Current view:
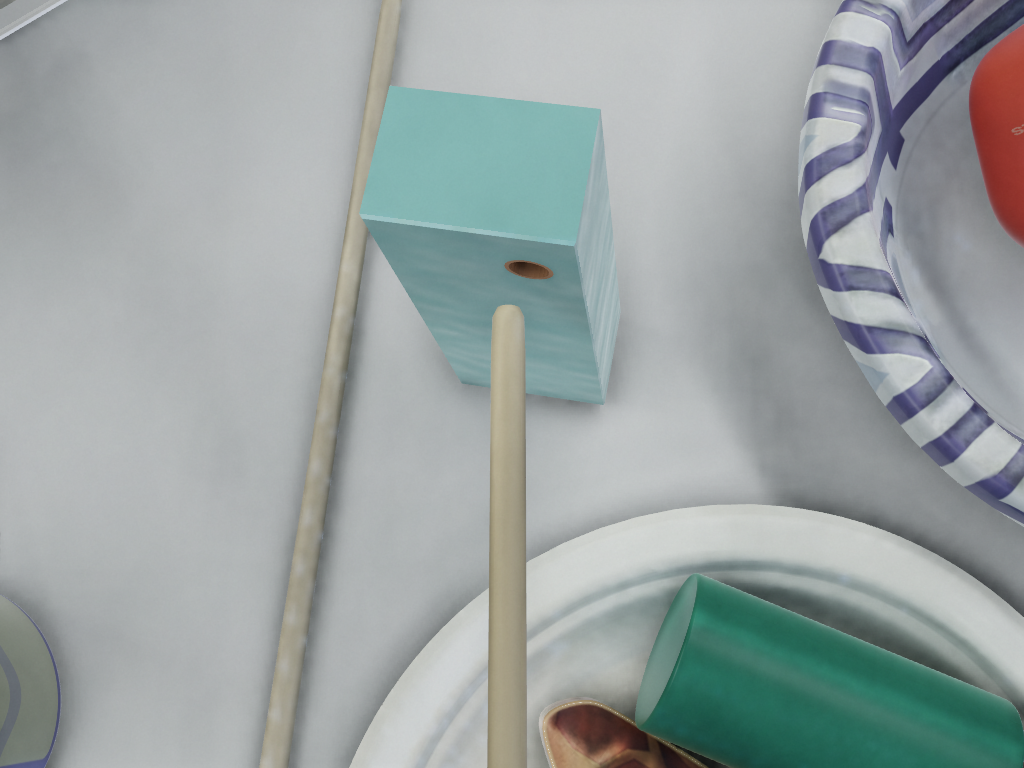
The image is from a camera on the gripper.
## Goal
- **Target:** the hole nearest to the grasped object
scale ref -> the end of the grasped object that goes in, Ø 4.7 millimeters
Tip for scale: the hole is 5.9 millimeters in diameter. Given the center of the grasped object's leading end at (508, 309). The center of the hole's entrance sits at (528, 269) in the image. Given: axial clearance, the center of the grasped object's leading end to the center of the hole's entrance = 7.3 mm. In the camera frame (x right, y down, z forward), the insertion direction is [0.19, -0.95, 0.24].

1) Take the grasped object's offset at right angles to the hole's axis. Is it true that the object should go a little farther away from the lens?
Yes
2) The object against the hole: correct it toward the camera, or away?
away
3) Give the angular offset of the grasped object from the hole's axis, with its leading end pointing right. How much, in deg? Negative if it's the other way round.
-10
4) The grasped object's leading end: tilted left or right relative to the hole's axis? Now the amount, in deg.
left, 10°
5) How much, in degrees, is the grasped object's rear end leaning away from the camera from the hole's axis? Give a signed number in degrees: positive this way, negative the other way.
-5
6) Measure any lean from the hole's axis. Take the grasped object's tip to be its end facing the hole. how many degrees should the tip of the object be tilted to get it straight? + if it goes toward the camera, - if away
+5°
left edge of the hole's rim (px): (508, 265)
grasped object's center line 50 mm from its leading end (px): (507, 676)
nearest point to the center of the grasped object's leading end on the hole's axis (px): (519, 317)
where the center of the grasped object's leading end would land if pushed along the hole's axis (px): (517, 261)
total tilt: 11°
